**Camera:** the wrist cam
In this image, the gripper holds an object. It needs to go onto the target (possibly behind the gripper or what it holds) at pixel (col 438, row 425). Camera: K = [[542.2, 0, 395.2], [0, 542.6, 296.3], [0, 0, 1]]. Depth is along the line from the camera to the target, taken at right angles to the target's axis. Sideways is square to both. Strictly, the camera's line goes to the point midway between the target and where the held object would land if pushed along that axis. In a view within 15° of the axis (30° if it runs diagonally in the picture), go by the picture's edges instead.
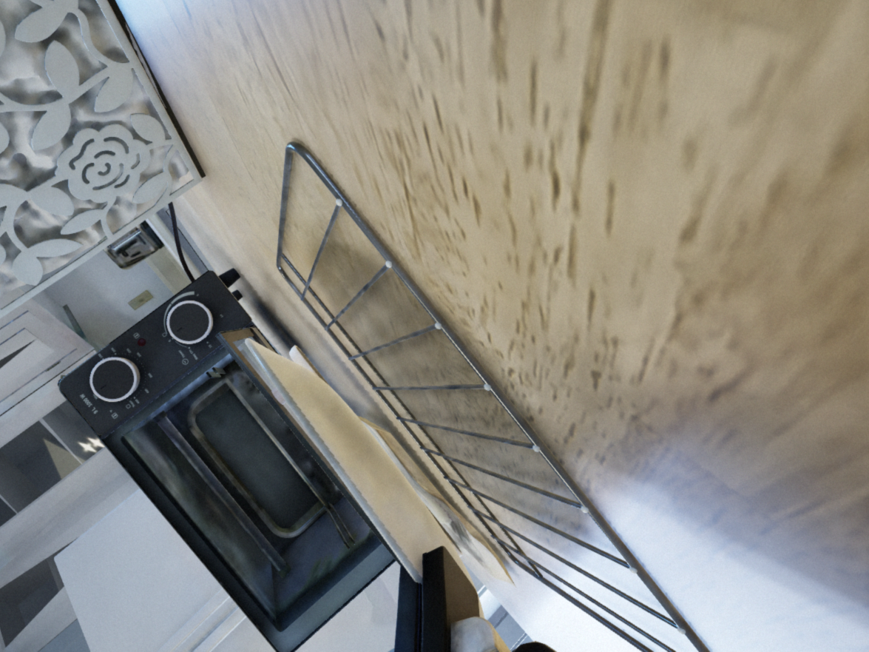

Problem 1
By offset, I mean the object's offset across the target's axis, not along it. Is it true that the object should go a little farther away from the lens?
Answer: Yes
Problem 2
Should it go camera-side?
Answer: No.
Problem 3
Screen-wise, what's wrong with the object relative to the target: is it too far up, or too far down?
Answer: It's too far down on the screen.
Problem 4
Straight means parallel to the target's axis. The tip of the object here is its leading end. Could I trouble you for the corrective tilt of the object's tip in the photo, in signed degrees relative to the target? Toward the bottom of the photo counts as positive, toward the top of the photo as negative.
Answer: -3°
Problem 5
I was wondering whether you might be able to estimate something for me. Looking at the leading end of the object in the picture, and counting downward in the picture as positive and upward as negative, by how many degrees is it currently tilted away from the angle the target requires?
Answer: +3°
